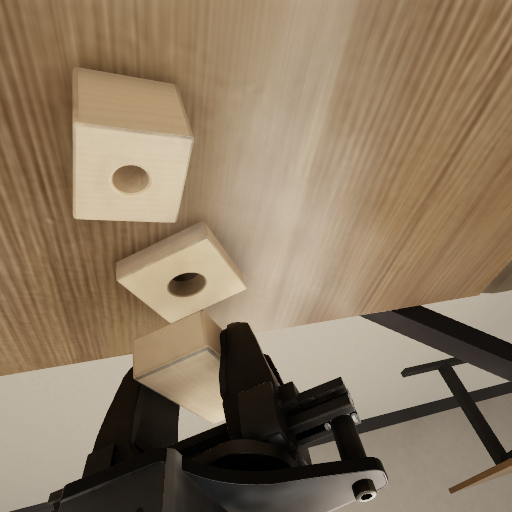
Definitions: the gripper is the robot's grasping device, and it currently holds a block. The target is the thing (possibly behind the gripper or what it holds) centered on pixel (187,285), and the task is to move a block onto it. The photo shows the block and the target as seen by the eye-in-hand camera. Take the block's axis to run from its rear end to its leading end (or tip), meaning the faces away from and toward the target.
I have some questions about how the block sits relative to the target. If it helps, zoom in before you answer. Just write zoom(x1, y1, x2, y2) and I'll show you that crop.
zoom(90, 160, 340, 410)
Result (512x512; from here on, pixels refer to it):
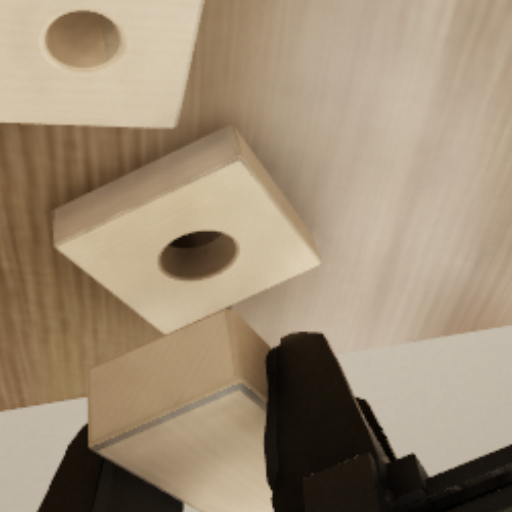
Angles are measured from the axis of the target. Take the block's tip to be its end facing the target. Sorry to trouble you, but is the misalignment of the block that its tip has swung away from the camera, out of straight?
Yes
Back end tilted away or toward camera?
toward
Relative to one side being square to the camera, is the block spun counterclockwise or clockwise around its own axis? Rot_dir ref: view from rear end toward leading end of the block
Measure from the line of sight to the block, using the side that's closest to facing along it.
Counterclockwise
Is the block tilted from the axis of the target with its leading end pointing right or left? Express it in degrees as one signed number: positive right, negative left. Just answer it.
2
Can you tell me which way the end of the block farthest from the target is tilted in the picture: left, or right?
Left
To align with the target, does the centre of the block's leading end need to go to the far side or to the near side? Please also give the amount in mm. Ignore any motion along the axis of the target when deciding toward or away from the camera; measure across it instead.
5 mm to the near side
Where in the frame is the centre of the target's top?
(199, 256)
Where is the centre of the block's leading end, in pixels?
(235, 402)
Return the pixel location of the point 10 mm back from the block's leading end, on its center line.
(243, 447)
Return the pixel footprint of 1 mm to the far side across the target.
2.7
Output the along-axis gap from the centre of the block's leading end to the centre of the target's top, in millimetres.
34
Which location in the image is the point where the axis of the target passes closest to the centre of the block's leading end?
(228, 391)
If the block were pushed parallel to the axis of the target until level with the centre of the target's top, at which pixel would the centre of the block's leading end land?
(205, 268)
